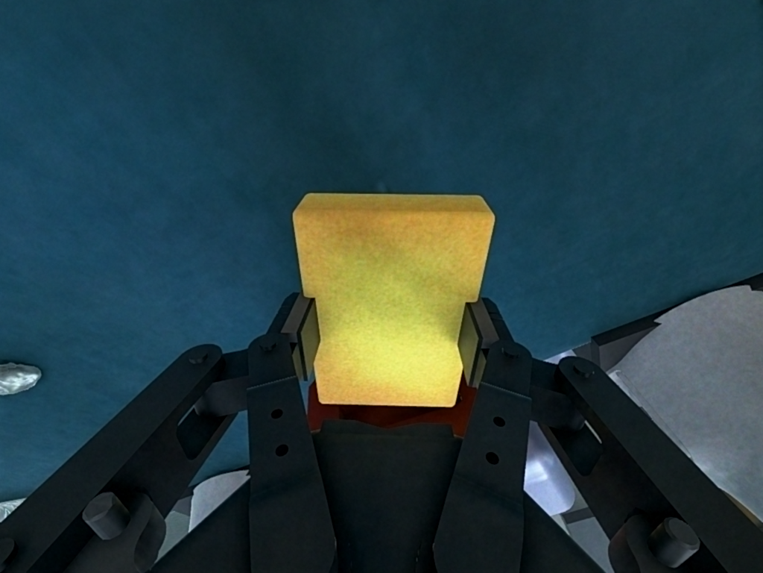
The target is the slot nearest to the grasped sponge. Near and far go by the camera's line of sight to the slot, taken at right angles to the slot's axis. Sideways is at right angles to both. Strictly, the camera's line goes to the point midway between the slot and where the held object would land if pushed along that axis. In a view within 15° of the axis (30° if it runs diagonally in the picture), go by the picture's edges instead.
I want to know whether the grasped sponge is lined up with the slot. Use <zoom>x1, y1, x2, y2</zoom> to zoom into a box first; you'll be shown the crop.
<zoom>140, 143, 570, 573</zoom>
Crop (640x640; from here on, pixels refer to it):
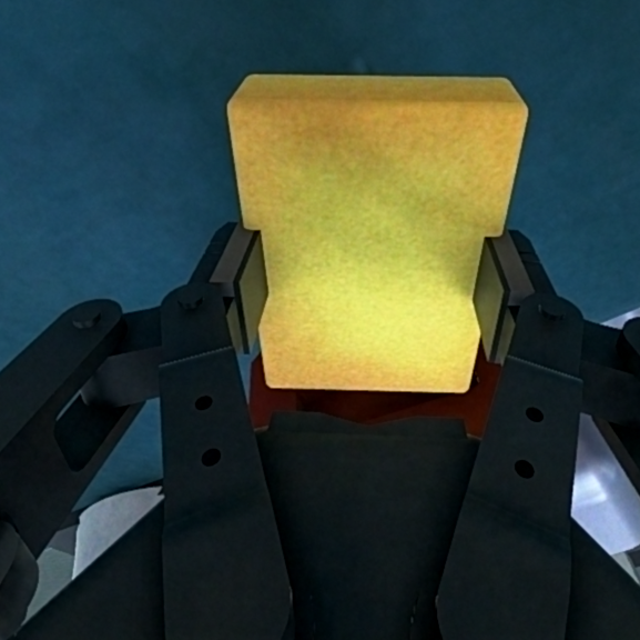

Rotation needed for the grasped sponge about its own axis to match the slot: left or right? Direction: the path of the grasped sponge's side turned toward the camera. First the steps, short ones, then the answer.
Across its leading end, its midline runs from (272,365) to (464,369)
Matched to the slot, that would run from (270,378) to (460,356)
So it's rolled about 10° left
Answer: right

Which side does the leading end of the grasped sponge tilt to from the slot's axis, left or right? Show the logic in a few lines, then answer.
Leading end at (367,367)
50 mm back along its center line: (367,255)
If it were straight, that would be at (314,272)
The difference has a component of 55.3 px right
At about 3.48 px/mm, that's 55.3 / 3.48 = 15.9 mm
Its back end leans asin(15.9 / 50) = 19° that way, so its leading end points left
Answer: left

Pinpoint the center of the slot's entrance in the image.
(381,387)

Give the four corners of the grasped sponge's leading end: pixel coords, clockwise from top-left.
(277,342), (459,346), (468,395), (266,389)

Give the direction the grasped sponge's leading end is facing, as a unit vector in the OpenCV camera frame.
[0.01, 0.83, 0.56]

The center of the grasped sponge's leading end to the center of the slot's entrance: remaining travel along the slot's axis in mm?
16.0 mm

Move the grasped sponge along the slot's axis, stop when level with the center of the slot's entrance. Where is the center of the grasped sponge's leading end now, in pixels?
(380,390)

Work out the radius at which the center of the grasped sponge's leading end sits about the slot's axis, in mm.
1.2 mm
